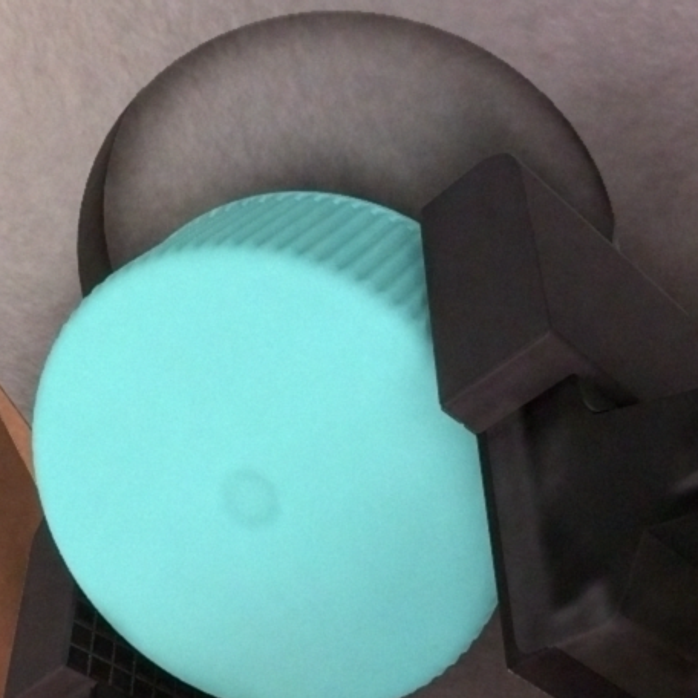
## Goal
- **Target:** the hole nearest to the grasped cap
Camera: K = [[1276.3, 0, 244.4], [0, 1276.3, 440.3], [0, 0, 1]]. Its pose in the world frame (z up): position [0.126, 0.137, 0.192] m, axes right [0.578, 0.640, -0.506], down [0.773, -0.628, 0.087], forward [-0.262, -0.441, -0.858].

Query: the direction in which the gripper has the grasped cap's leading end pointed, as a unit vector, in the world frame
[-0.28, 0.12, -0.95]
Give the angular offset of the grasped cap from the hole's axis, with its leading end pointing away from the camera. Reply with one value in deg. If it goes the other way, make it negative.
7
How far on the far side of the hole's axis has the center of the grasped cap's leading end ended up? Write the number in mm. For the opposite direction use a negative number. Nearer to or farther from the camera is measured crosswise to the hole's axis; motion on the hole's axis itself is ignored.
8.2
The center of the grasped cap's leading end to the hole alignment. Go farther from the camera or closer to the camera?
closer
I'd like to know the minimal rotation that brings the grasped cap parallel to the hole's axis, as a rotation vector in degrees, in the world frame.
[0, 16, 2]
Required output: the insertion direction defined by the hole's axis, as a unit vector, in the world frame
[-0.54, 0.10, -0.84]
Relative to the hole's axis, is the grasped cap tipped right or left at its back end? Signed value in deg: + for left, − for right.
15
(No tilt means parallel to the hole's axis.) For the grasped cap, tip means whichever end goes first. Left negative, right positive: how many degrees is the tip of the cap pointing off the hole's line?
15°
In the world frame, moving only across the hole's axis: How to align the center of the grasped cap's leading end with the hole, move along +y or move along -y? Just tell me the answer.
+y
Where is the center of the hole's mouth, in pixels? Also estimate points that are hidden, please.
(338, 285)
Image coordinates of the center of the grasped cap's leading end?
(316, 428)
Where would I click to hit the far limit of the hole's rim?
(288, 495)
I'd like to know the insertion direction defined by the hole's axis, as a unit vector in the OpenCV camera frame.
[0.17, -0.55, 0.81]
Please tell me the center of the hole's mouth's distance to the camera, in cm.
9.6 cm
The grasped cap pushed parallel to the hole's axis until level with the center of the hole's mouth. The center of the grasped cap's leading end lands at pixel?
(328, 379)
